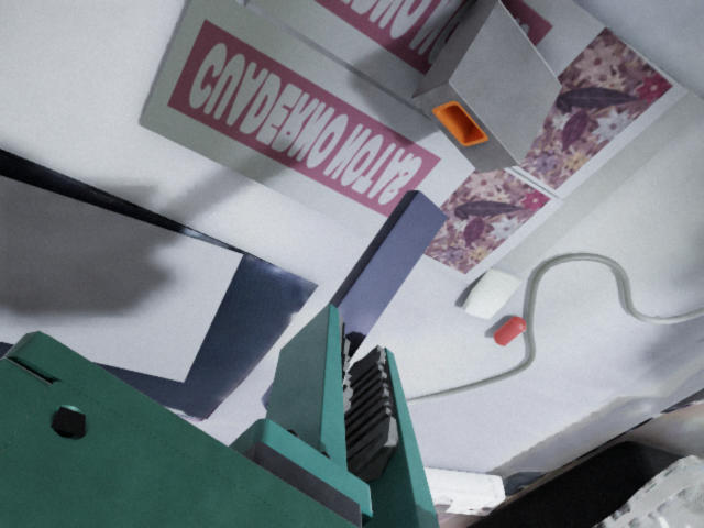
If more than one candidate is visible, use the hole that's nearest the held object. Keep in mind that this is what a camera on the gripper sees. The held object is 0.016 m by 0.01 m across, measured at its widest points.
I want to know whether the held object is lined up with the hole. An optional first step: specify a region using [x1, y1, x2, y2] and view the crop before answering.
[220, 70, 550, 400]
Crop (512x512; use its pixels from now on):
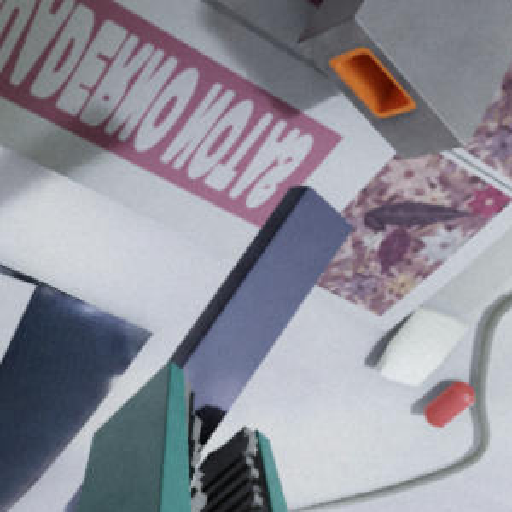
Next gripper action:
Swing the held object's back end 4 degrees right and 10 degrees closer to the camera, pivoting on its leading end. Twist it 3 degrees clockwise, as seen from its back end. Shift the held object 4.5 mm left and 1.9 mm farther from the camera. Then push it straight in.
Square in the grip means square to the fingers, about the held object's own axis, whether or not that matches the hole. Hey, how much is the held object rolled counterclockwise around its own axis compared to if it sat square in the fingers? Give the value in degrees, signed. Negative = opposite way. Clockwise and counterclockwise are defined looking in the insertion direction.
-2
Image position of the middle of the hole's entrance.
(372,84)
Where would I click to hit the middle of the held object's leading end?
(322,205)
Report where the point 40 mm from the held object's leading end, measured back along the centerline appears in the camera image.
(225,345)
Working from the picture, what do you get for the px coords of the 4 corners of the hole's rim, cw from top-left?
(333,64), (366,51), (412,104), (377,113)
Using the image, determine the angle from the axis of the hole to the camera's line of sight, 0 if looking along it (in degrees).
54 degrees
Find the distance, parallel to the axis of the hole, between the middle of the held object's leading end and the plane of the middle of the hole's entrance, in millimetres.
37.2 mm
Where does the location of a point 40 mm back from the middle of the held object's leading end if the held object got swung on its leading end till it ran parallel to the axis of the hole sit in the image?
(240,347)
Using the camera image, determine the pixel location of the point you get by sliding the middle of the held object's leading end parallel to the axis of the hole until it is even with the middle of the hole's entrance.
(390,89)
